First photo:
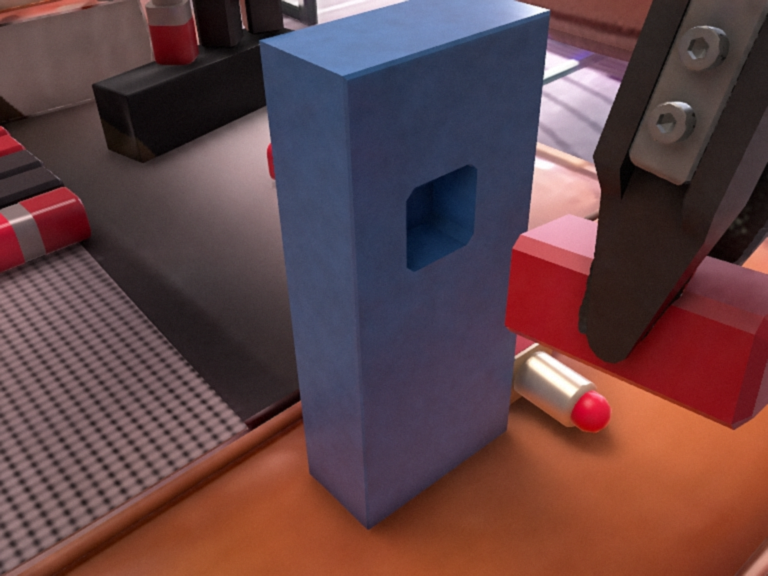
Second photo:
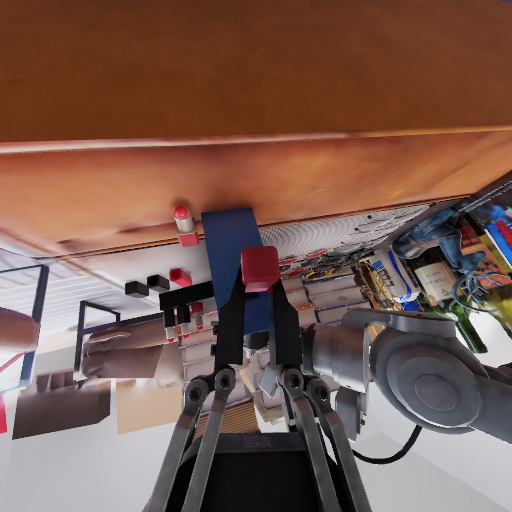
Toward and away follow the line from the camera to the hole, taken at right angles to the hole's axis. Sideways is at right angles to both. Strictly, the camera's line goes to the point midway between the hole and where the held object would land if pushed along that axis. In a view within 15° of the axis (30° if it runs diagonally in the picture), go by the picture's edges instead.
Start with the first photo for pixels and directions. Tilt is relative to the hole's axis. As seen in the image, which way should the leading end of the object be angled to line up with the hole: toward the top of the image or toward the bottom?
top

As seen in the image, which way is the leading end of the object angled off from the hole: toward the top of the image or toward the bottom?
bottom

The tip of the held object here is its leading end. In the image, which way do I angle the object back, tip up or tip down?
Tip up

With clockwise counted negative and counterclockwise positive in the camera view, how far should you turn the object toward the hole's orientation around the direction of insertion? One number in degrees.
+8°

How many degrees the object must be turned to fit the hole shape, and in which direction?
8° counterclockwise

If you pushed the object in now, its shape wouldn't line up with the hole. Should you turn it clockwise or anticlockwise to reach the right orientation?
Turn it anticlockwise.

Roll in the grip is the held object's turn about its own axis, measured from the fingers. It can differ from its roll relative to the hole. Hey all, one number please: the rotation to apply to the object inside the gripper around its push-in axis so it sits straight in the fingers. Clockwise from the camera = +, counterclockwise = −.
7°
